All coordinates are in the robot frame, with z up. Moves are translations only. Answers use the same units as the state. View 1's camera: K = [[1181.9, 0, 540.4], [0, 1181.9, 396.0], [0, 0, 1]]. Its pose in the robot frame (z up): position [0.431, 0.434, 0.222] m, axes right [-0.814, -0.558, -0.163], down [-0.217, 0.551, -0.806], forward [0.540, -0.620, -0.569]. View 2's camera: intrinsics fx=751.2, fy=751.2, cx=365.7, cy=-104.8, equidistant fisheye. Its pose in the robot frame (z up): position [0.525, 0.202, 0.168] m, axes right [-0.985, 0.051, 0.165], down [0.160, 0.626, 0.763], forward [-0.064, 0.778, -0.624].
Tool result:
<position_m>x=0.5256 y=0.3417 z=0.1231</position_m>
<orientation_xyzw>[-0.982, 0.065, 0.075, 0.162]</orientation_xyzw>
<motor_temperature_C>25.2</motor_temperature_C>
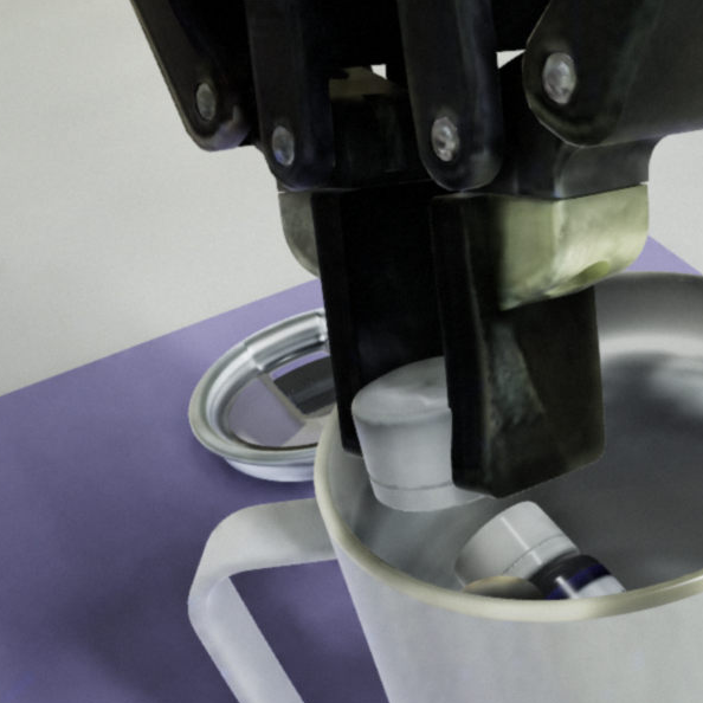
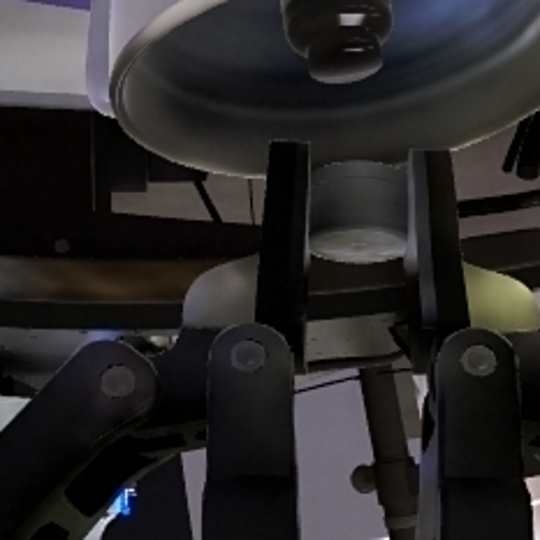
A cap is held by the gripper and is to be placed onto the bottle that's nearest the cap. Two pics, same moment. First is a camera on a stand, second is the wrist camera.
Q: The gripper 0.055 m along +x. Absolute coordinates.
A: x=0.5806 y=0.3417 z=0.1231
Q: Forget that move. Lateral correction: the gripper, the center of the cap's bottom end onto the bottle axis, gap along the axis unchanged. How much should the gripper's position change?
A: x=-0.0015 y=0.0005 z=0.0000
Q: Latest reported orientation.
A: [-0.982, 0.065, 0.075, 0.162]
